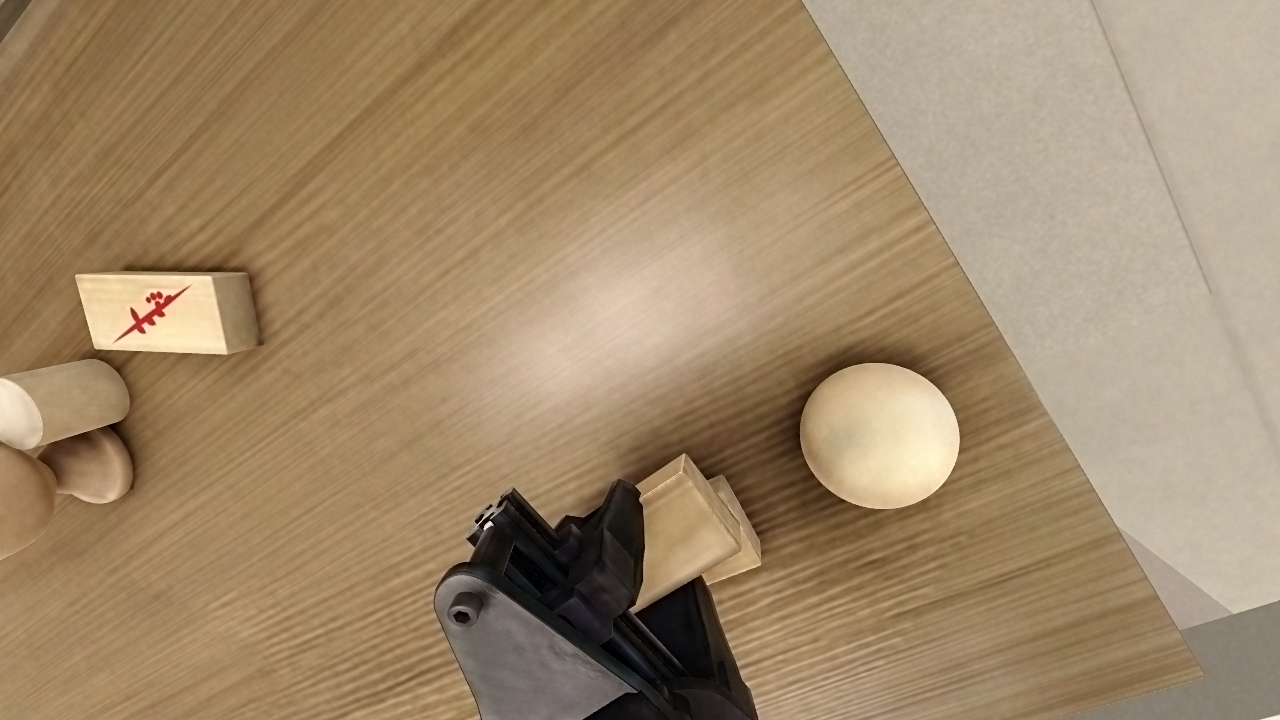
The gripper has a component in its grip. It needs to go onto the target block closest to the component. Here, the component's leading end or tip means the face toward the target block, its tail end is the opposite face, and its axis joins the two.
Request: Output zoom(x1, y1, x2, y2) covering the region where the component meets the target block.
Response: zoom(470, 250, 940, 720)
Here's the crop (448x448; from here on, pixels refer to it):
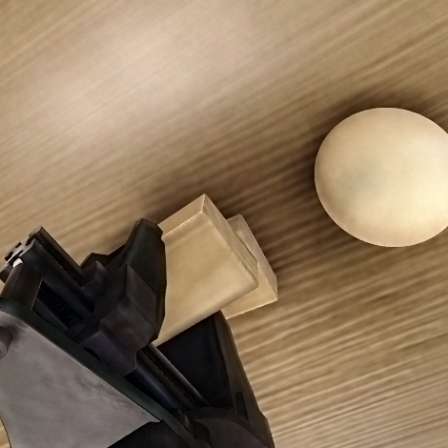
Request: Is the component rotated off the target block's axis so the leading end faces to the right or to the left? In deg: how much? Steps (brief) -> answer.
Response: Leading end at (160, 272)
10 mm back along its center line: (156, 289)
If it were straight, that would be at (155, 290)
The difference has a component of 0.5 px to the right
At about 3.11 px/mm, that's 0.5 / 3.11 = 0.2 mm
Its tail end leans asin(0.2 / 10) = 1° that way, so its leading end points to the left
=> left, 1°
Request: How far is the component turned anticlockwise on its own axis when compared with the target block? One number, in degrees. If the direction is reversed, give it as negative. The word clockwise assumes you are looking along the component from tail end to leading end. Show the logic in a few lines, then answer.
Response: Across its leading end, its midline runs from (134, 239) to (186, 304)
Matched to the target block, that would run from (139, 236) to (181, 307)
So it's rolled about 8° anticlockwise
=> 8
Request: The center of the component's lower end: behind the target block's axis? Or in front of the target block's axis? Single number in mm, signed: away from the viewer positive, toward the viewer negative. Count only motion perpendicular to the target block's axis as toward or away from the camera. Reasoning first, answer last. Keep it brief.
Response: Leading end at (160, 272), target block at (149, 309)
Gap along the axis ≈ 8.8 mm
Pushed straight on, it lands at (165, 258)
Its miss has a component of 53.3 px toward the viewer
Scale that way ≈ 2.34 px/mm
Offset = 53.3 / 2.34 = 22.8 mm
=> -22.8
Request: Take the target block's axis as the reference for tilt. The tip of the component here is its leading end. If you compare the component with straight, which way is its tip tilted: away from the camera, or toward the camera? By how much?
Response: Away from the camera, 2 degrees
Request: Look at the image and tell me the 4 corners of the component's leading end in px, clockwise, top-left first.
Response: (70, 282), (205, 192), (258, 261), (121, 344)
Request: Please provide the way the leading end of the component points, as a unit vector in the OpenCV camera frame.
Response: [0.15, -0.21, 0.97]
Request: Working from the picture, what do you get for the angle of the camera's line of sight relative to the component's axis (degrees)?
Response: 32°
